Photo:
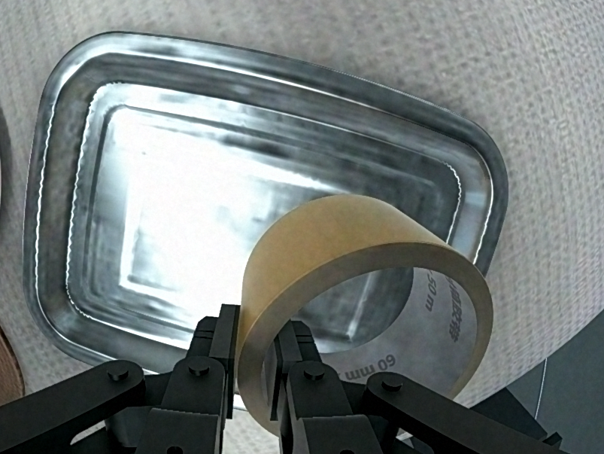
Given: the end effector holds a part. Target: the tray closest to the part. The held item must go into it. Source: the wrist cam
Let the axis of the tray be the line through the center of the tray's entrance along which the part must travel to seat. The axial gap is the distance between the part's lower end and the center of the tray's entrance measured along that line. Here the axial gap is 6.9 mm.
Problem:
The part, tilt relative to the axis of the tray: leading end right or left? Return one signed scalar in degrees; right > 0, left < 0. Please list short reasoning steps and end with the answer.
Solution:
Leading end at (339, 290)
50 mm back along its center line: (372, 359)
If it were straight, that would be at (368, 346)
The difference has a component of 3.3 px right
At about 2.92 px/mm, that's 3.3 / 2.92 = 1.1 mm
Its rear end leans asin(1.1 / 50) = 1° that way, so its leading end points left
Final answer: -1

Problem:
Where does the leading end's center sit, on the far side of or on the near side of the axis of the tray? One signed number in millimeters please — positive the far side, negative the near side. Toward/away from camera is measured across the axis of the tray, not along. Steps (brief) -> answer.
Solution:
Leading end at (339, 290), tray at (249, 257)
Gap along the axis ≈ 6.9 mm
Pushed straight in, it lands at (337, 284)
Its miss has a component of 44.4 px to the far side
Scale that way ≈ 1.98 px/mm
Offset = 44.4 / 1.98 = 22.4 mm
Final answer: 22.4

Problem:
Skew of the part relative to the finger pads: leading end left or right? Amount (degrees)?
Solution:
0°

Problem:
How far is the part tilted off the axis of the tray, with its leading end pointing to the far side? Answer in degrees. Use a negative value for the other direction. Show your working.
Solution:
Leading end at (339, 290)
50 mm back along its center line: (372, 359)
If it were straight, that would be at (368, 346)
The difference has a component of 14.5 px to the far side
At about 2.35 px/mm, that's 14.5 / 2.35 = 6.2 mm
Its rear end leans asin(6.2 / 50) = 7° that way, so its leading end points to the near side
Final answer: -7

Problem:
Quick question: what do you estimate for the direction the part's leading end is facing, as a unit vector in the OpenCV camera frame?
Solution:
[-0.03, -0.29, 0.96]

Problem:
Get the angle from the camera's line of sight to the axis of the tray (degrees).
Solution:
17°

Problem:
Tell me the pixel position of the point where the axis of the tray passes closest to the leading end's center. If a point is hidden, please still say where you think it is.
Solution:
(248, 262)
